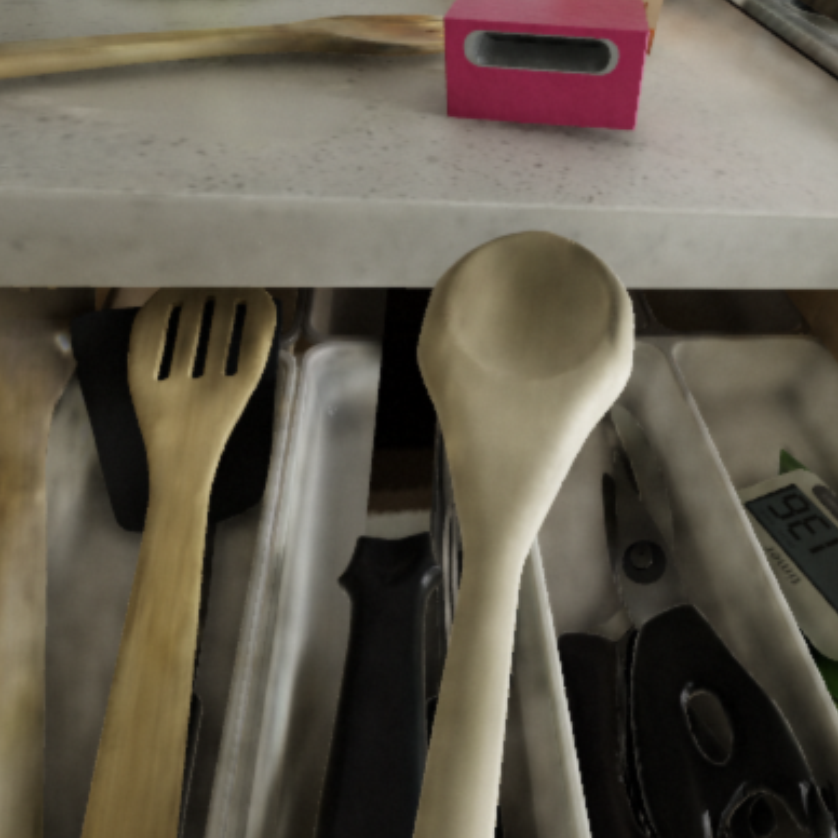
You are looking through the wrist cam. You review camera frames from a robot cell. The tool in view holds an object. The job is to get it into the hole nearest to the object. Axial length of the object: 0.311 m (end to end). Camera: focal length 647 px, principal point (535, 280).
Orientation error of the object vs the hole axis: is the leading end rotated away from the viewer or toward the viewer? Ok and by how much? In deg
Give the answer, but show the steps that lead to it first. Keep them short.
Leading end at (540, 236)
50 mm back along its center line: (525, 348)
If it were straight, that would be at (526, 345)
The difference has a component of 2.6 px away from the viewer
At about 2.95 px/mm, that's 2.6 / 2.95 = 0.9 mm
Its back end leans asin(0.9 / 50) = 1° that way, so its leading end points toward the viewer
Answer: 1° toward

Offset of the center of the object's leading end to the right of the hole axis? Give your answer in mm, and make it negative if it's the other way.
10.5

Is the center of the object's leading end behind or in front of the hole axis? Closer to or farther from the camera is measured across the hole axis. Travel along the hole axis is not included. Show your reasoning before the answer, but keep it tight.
Leading end at (540, 236), hole at (540, 52)
Gap along the axis ≈ 90.8 mm
Pushed straight in, it lands at (555, 120)
Its miss has a component of 64.3 px away from the viewer
Scale that way ≈ 2.38 px/mm
Offset = 64.3 / 2.38 = 27.0 mm
Answer: behind

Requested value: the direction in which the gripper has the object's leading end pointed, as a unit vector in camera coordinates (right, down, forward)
[0.08, -0.61, 0.79]

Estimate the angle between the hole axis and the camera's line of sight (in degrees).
18

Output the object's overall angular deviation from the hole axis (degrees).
1
